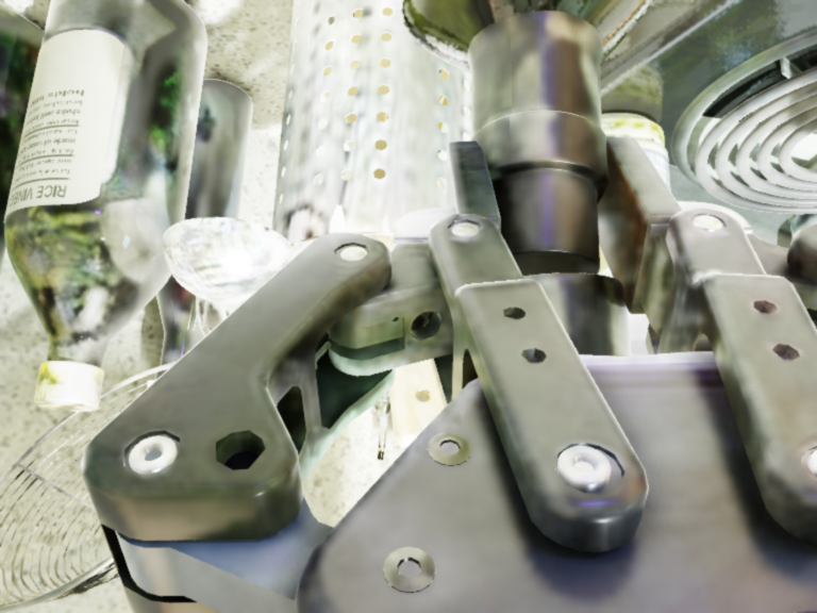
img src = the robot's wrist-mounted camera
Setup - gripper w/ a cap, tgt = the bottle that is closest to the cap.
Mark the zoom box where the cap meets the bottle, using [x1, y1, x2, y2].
[380, 120, 650, 390]
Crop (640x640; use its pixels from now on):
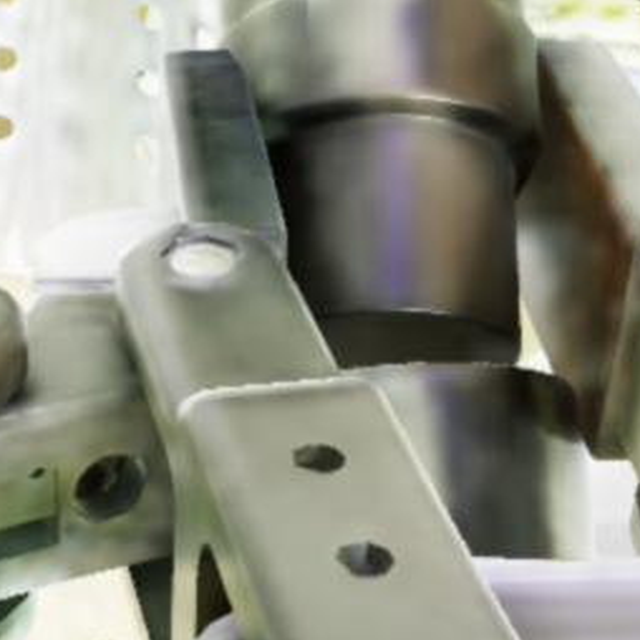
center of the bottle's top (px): [377, 364]
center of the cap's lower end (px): [402, 401]
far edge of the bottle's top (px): [379, 411]
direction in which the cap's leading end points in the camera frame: [-0.02, -0.98, 0.20]
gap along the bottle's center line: 4 mm
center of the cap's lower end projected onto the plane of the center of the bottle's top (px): [401, 363]
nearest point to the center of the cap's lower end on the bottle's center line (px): [378, 402]

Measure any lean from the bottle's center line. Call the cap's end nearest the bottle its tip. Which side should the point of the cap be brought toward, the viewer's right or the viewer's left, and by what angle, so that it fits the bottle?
The viewer's right, 2°

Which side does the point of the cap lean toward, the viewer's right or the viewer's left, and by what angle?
The viewer's left, 2°

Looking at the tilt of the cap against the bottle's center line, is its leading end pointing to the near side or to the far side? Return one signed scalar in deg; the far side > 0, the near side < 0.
-7

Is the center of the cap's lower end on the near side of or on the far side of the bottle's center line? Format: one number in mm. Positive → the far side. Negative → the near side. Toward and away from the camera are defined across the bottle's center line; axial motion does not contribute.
0
